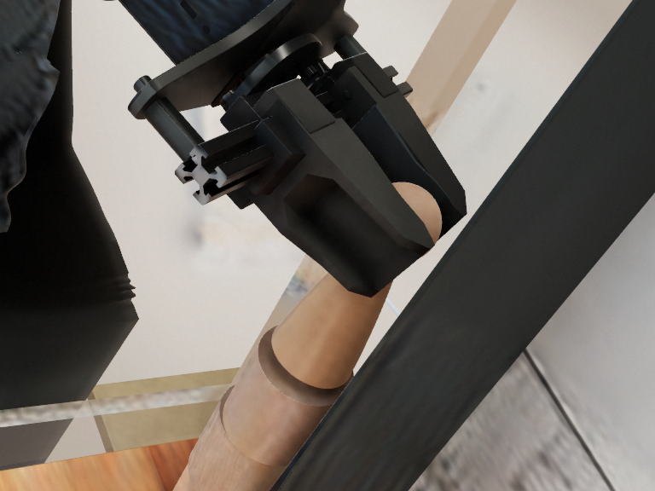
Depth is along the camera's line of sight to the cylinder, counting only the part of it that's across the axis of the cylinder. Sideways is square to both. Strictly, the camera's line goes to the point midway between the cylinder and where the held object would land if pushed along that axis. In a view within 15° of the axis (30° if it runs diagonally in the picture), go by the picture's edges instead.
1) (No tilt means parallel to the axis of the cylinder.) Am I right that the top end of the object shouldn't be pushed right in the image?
Yes

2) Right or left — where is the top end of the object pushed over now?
It is pushed over to the right.

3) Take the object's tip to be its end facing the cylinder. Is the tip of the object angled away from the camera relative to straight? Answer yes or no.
no
